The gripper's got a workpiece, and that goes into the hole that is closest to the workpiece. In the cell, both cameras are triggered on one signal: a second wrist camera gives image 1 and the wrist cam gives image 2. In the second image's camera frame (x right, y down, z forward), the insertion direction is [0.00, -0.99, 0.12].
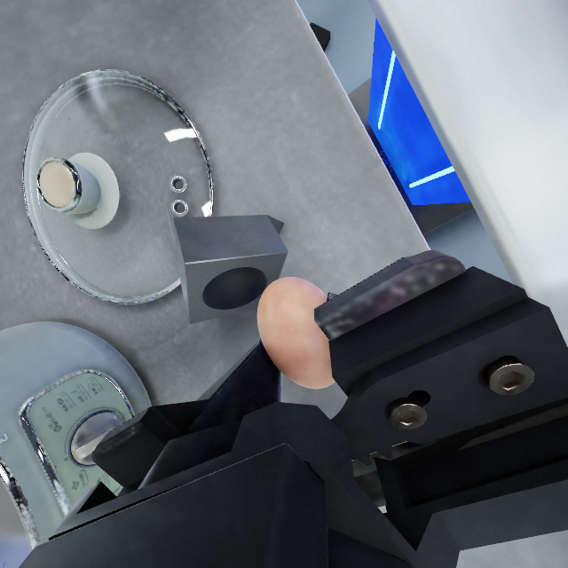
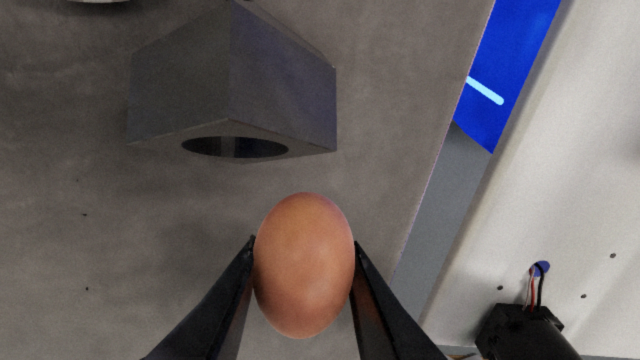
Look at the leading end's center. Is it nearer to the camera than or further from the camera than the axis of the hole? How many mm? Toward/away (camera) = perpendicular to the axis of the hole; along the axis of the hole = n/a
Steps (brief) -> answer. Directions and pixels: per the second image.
The second image: leading end at (309, 191), hole at (236, 148)
The first image: leading end at (276, 281), hole at (236, 290)
Let g be the gap along the axis, d the offset away from the second image's camera, and s the offset to the right in the second image
s ≈ 29.9 mm
In the second image it looks 16.2 mm out along the axis: 0.98 g + 0.2 d - 0.02 s = 16.2
In the first image it looks 22.9 mm across the axis (right is positive): 0.49 d + 0.87 s = 22.9
Solving: g = 18.4 mm, d = -6.4 mm
Answer: 6.4 mm nearer
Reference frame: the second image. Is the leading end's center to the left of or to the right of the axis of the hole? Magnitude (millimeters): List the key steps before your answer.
Leading end at (309, 191), hole at (236, 148)
Gap along the axis ≈ 18.5 mm
Pushed straight in, it lands at (309, 147)
Its miss has a component of 72.1 px to the right
Scale that way ≈ 2.41 px/mm
Offset = 72.1 / 2.41 = 29.9 mm
Answer: 29.9 mm right
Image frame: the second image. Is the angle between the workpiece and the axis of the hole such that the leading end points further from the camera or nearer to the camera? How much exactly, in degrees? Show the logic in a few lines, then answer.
If it were straight, the workpiece would be seen about 85° from end-on
It's seen about 96° from end-on
Its tail end leans 96 - 85 = 11° further from the camera, so its leading end points nearer to the camera
Answer: 11 degrees nearer
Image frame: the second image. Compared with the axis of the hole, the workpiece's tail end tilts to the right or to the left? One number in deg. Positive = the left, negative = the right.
3
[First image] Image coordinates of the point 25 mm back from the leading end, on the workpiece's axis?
(296, 320)
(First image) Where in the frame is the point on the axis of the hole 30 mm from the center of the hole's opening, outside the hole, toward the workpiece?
(250, 328)
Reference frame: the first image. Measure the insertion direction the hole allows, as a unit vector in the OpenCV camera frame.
[-0.40, -0.76, 0.52]
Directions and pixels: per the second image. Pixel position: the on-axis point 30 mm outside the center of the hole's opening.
(235, 220)
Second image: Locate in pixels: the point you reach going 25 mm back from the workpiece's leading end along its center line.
(304, 251)
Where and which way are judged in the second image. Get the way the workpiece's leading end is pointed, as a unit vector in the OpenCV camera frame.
[0.08, -1.00, -0.06]
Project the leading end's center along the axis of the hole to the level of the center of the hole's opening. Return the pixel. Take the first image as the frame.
(265, 259)
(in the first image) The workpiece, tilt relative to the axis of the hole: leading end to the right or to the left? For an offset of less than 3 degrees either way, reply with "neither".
neither
